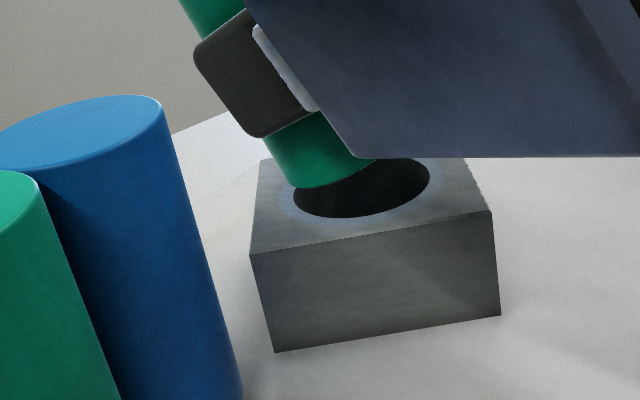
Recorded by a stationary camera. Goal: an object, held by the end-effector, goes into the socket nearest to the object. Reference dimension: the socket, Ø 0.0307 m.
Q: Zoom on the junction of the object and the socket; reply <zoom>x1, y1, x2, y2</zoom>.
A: <zoom>230, 20, 490, 280</zoom>
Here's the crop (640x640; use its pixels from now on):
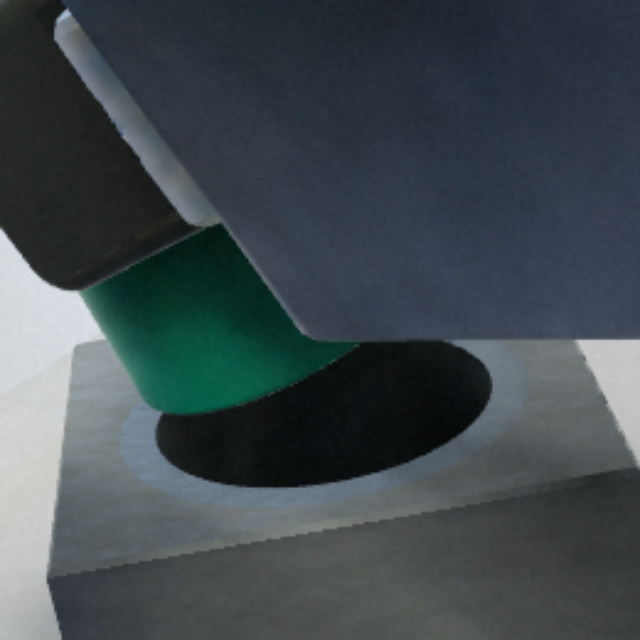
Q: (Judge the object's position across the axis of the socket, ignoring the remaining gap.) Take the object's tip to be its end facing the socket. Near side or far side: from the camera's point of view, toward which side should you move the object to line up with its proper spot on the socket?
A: Near side
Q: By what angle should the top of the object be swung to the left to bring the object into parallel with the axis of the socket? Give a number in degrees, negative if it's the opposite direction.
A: -17
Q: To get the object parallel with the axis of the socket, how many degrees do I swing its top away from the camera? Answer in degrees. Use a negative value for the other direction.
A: -1
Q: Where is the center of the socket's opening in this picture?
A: [321, 404]
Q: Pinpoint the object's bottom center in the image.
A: [286, 319]
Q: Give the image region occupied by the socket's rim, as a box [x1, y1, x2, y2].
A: [155, 332, 491, 487]
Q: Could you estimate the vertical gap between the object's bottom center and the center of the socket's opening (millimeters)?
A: 8.3
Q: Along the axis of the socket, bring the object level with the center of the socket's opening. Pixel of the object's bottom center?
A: [301, 401]
